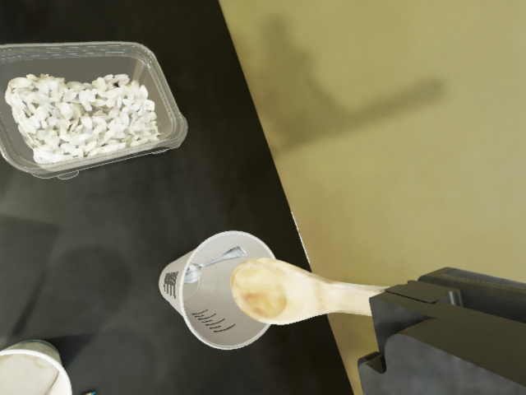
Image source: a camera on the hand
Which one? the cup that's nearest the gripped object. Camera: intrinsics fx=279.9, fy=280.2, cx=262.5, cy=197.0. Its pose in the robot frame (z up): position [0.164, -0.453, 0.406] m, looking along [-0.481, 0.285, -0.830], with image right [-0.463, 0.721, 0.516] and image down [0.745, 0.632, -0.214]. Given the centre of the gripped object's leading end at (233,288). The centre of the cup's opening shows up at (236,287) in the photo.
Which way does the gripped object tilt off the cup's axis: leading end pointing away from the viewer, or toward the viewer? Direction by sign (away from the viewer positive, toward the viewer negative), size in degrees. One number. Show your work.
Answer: If it were straight, the gripped object would be seen about 26° from end-on
It's seen about 34° from end-on
Its tail end leans 34 - 26 = 8° away from the viewer, so its leading end points toward the viewer
Answer: -8
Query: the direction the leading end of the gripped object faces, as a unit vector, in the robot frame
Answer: [0.06, -0.13, -0.99]
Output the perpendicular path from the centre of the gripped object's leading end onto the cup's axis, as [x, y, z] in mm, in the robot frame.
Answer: [-4.3, 6.4, 0.0]
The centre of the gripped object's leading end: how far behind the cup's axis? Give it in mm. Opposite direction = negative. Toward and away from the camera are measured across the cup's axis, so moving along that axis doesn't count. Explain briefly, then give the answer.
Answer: Leading end at (233,288), cup at (236,287)
Gap along the axis ≈ 11.2 mm
Pushed straight in, it lands at (228,287)
Its miss has a component of 8.0 px toward the viewer
Scale that way ≈ 1.05 px/mm
Offset = 8.0 / 1.05 = 7.6 mm
Answer: -7.6
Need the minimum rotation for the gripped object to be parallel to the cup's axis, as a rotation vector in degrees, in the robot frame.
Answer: [8, 3, 0]
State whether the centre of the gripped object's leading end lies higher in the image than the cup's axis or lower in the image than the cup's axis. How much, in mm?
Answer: Lower, 1.2 mm
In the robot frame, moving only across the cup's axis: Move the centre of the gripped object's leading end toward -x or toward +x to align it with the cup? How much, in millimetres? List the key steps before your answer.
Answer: Move toward the bottom of the picture ≈ -1.2 mm, along [0.91, 0.42, 0.00]
Move away from the viewer ≈ 7.6 mm, along [-0.42, 0.91, 0.00]
x: -1.2 × 0.91 + 7.6 × -0.42 = -4.3 mm
Answer: -x, 4.3 mm
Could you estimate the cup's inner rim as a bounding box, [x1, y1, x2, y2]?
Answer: [182, 233, 280, 346]
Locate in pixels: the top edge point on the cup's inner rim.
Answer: (243,234)
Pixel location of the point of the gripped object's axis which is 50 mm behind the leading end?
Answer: (273,293)
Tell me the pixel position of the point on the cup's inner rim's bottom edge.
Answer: (228,346)
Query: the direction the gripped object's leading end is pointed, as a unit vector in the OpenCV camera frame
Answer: [-0.63, 0.17, 0.76]
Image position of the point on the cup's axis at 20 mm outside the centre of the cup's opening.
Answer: (247,288)
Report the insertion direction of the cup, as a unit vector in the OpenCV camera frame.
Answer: [-0.52, 0.21, 0.83]
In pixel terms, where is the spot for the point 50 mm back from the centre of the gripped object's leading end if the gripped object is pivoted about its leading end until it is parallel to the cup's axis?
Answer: (265,292)
